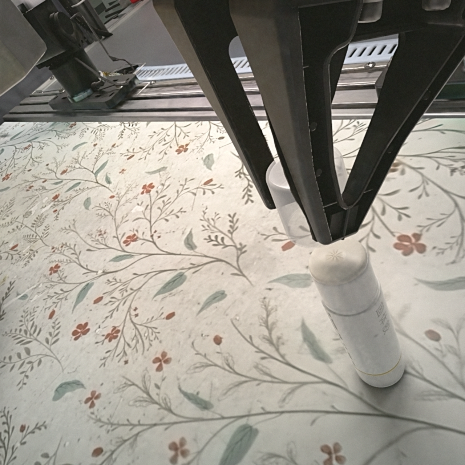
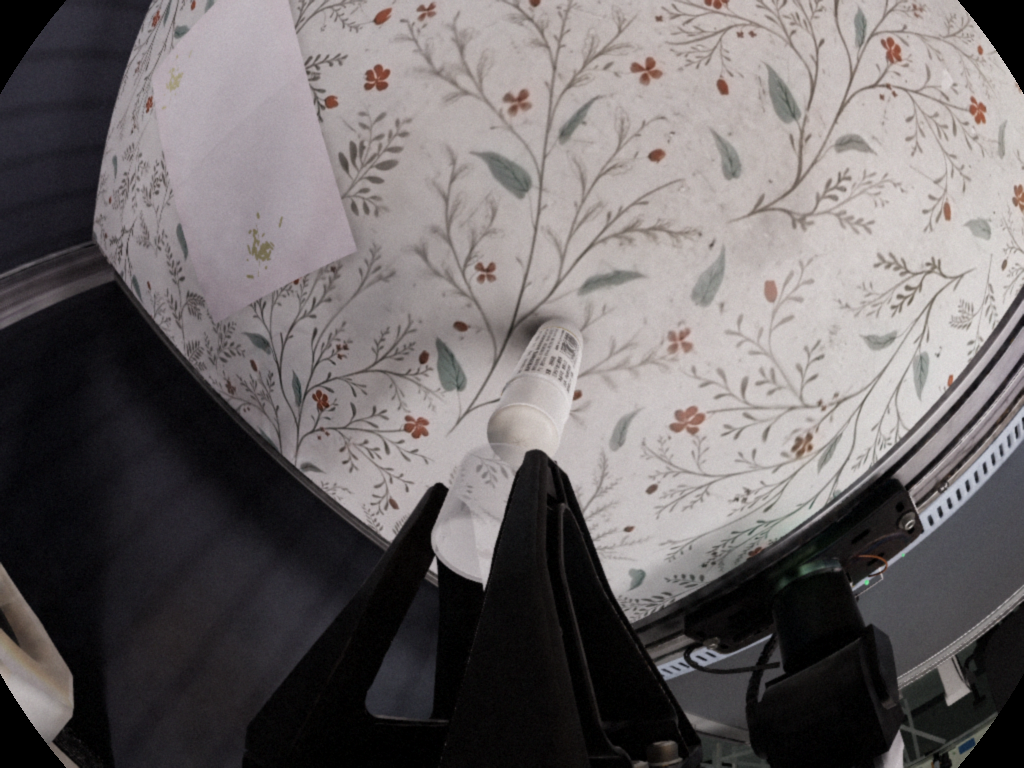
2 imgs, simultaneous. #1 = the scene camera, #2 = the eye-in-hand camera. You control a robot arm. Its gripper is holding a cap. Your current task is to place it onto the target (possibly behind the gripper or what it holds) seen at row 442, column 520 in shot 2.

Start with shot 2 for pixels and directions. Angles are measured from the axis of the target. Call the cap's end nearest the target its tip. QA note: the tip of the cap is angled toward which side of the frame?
Left
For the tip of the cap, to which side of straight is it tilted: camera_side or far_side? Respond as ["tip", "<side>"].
["tip", "camera_side"]
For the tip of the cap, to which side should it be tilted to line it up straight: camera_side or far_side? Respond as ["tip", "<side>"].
["tip", "far_side"]
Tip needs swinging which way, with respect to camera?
Away from the camera.
